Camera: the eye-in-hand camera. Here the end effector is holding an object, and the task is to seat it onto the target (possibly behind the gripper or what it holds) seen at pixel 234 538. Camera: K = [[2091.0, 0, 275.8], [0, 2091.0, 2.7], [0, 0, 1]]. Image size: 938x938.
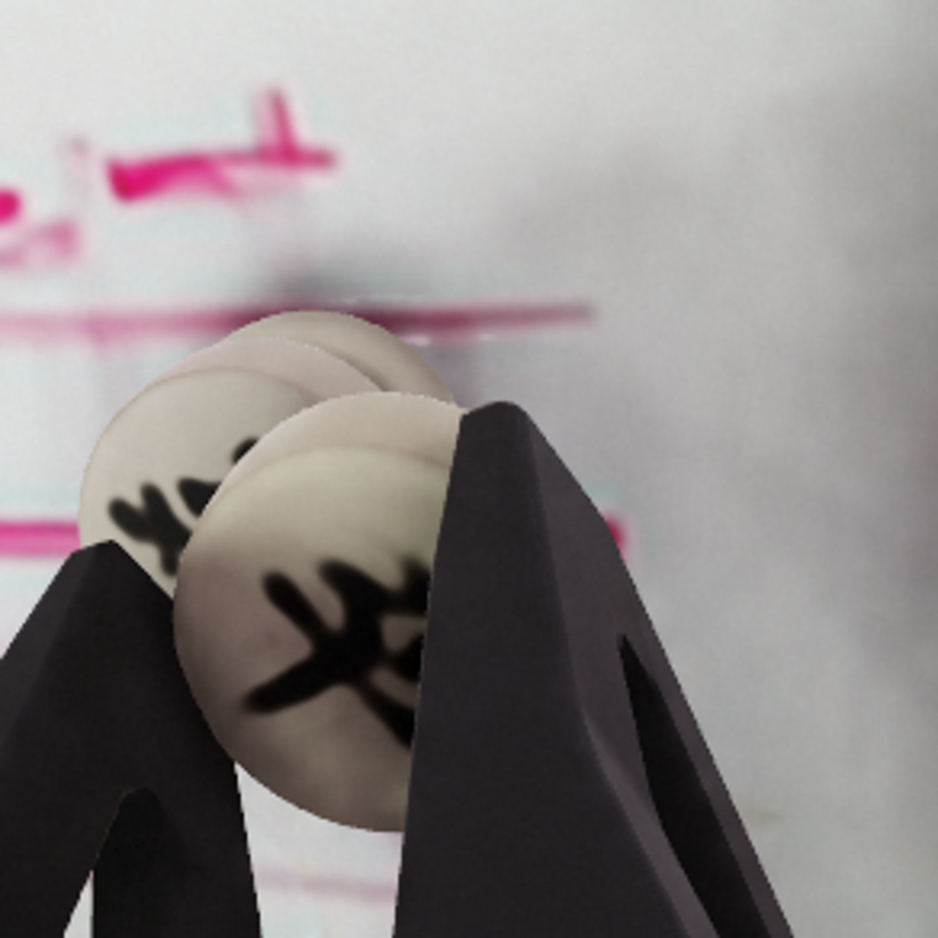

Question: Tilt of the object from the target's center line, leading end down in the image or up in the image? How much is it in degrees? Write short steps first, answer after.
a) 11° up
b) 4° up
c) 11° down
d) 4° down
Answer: Leading end at (401, 574)
10 mm back along its center line: (369, 642)
If it were straight, that would be at (364, 631)
The difference has a component of 11.2 px down in the image
At about 15.29 px/mm, that's 11.2 / 15.29 = 0.7 mm
Its back end leans asin(0.7 / 10) = 4° that way, so its leading end points up in the image
Final answer: b

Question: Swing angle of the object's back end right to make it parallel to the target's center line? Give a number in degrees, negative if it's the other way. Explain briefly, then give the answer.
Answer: Leading end at (401, 574)
10 mm back along its center line: (369, 642)
If it were straight, that would be at (364, 631)
The difference has a component of 5.0 px right
At about 15.5 px/mm, that's 5.0 / 15.5 = 0.3 mm
Its back end leans asin(0.3 / 10) = 2° that way, so its leading end points left
Final answer: -2

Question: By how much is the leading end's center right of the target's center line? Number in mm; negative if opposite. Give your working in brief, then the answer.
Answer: Leading end at (401, 574), target at (234, 538)
Gap along the axis ≈ 13.5 mm
Pushed straight on, it lands at (444, 508)
Its miss has a component of 210.9 px right
Scale that way ≈ 12.96 px/mm
Offset = 210.9 / 12.96 = 16.3 mm
Final answer: 16.3

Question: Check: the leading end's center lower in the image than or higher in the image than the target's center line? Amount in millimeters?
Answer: 4.0 mm higher
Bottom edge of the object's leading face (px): (403, 754)
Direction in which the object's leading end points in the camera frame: [0.26, -0.17, 0.95]
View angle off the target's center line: 27°
